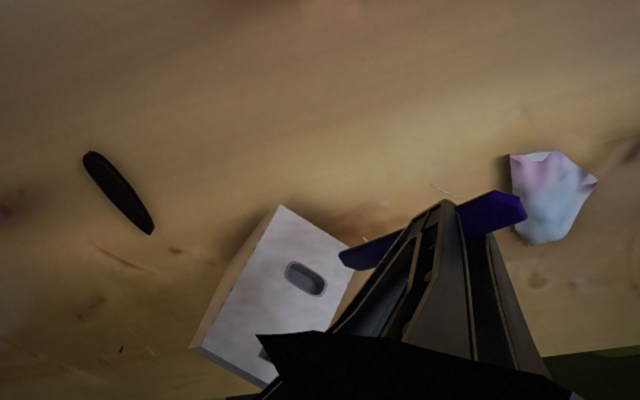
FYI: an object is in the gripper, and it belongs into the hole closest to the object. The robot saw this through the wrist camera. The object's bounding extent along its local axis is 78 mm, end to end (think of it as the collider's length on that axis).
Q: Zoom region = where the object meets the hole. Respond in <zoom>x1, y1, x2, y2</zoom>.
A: <zoom>270, 190, 430, 350</zoom>
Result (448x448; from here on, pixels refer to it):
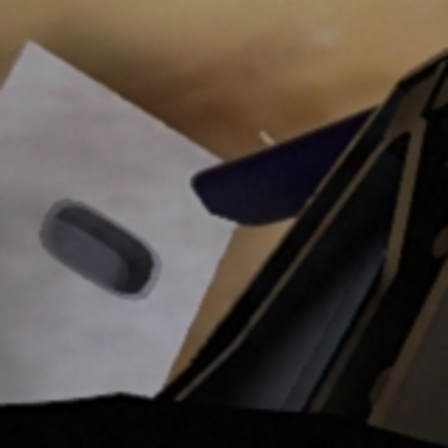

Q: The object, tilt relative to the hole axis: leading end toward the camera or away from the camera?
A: Toward

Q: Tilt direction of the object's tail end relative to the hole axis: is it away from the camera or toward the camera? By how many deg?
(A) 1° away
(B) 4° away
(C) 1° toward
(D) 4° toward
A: B

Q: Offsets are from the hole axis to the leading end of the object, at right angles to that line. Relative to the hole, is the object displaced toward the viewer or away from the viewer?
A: Away from the viewer

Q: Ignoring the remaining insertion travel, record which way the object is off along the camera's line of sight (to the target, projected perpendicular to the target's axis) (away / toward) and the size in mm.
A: Away, 3 mm

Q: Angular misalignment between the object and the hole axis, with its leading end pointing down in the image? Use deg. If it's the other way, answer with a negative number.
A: -2

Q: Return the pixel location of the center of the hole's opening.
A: [101, 250]

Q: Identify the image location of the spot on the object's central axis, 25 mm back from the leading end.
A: [327, 166]

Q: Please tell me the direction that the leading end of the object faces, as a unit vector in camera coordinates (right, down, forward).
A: [-0.44, 0.27, 0.85]

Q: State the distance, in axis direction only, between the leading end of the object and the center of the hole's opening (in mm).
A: 34 mm

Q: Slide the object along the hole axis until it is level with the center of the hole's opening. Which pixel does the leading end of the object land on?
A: [119, 246]
